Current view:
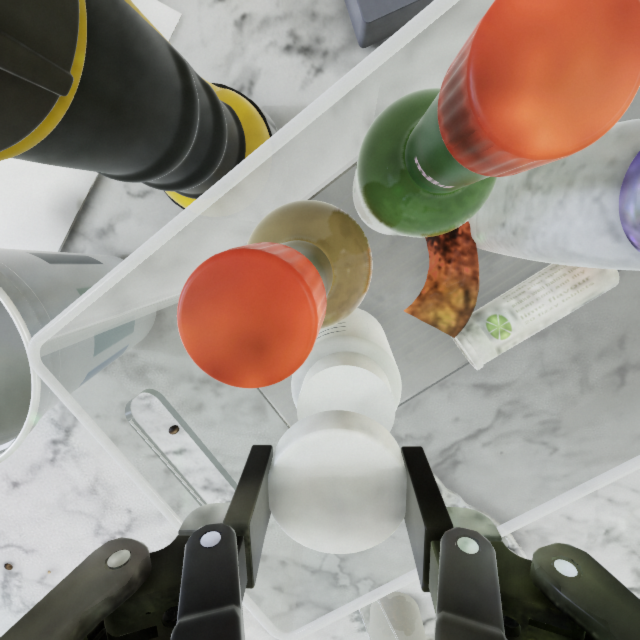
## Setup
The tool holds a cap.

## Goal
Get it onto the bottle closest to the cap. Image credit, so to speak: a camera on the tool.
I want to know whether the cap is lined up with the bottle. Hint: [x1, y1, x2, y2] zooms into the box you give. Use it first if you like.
[180, 320, 460, 600]
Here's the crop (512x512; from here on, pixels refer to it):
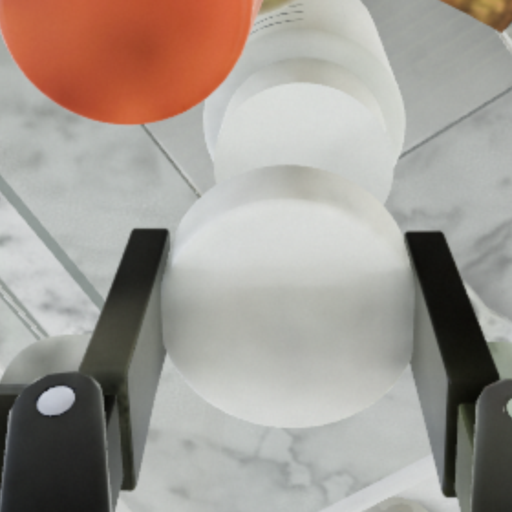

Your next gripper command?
Shift the cap 2.4 mm right and 10.2 mm to the near side. Then guide it straight on.

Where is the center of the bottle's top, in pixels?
(302, 167)

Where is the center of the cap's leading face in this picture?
(288, 273)

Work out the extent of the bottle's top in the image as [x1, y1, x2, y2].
[212, 83, 393, 247]

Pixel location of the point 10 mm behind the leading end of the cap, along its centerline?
(288, 307)

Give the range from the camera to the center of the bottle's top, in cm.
16.1 cm

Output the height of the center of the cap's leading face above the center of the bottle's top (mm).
24.4

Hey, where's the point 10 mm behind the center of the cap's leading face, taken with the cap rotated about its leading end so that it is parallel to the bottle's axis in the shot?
(286, 307)

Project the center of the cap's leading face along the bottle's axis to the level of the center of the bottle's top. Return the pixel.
(290, 208)
